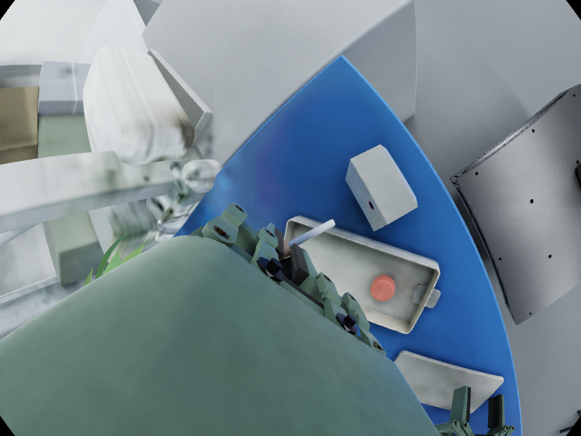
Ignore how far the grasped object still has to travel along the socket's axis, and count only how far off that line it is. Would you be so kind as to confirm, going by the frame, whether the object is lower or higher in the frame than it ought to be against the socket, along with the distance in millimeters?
Higher, 2.2 mm
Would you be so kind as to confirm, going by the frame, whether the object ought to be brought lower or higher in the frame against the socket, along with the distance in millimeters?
Lower, 2.2 mm
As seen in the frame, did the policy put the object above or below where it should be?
Above
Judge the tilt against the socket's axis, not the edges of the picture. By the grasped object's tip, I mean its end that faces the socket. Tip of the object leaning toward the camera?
No
